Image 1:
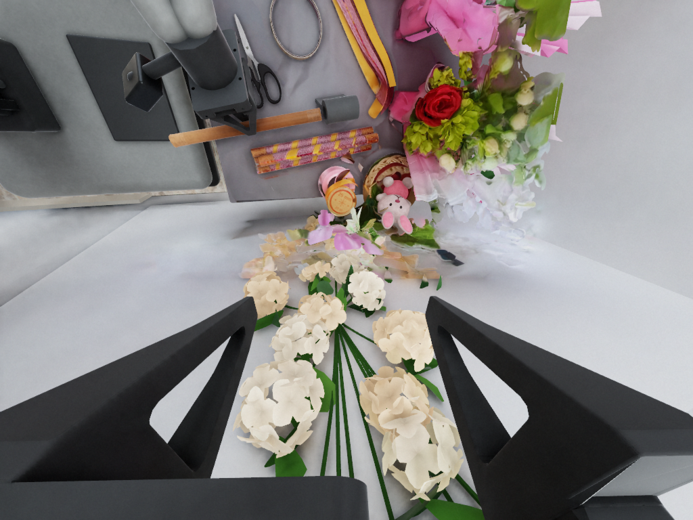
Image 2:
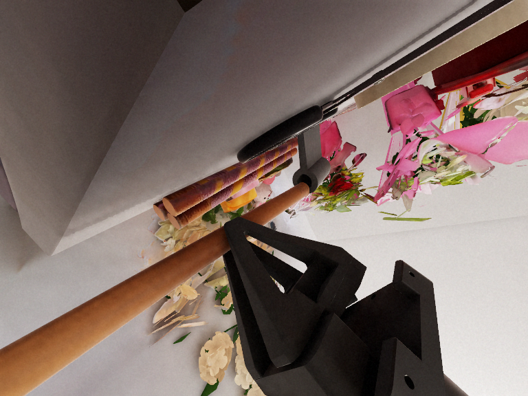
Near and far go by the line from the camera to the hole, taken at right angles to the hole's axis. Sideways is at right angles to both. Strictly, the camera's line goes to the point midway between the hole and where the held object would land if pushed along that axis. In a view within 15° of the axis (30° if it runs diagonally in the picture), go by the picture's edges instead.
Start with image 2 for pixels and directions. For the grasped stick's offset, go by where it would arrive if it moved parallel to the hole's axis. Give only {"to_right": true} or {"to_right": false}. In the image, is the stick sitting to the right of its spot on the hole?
{"to_right": true}
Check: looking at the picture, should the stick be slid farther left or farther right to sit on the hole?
Farther left
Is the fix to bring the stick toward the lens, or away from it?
Toward the lens, 4 mm.
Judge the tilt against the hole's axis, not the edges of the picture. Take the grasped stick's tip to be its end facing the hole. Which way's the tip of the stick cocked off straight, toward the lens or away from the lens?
Away
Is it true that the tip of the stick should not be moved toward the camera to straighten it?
No
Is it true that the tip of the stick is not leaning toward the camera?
Yes
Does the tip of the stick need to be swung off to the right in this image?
No.
